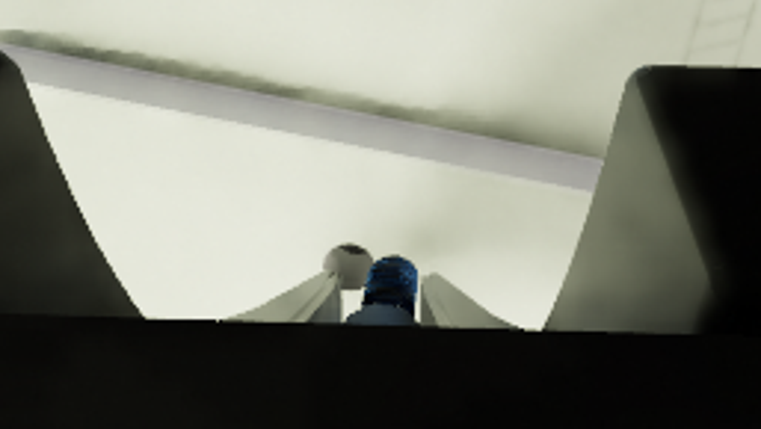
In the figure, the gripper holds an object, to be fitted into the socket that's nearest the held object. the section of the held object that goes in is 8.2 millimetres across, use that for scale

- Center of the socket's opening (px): [349, 267]
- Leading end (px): [393, 276]
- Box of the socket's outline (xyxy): [323, 244, 374, 290]
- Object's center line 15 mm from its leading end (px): [385, 323]
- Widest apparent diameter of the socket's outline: 52 px
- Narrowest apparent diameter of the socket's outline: 46 px
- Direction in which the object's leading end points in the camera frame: [0.10, -0.29, 0.95]
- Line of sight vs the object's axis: 28 deg
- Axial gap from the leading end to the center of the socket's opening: 8.7 mm
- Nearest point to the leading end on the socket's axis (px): [343, 292]
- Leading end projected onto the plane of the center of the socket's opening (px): [396, 251]
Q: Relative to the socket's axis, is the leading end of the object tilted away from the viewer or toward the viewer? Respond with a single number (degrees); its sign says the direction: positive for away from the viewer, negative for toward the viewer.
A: 0
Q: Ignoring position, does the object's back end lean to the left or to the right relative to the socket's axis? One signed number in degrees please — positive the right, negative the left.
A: -1
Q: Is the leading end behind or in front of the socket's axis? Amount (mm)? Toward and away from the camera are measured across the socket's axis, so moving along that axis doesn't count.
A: In front, 4.7 mm
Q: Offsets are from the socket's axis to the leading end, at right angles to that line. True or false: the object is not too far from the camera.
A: True
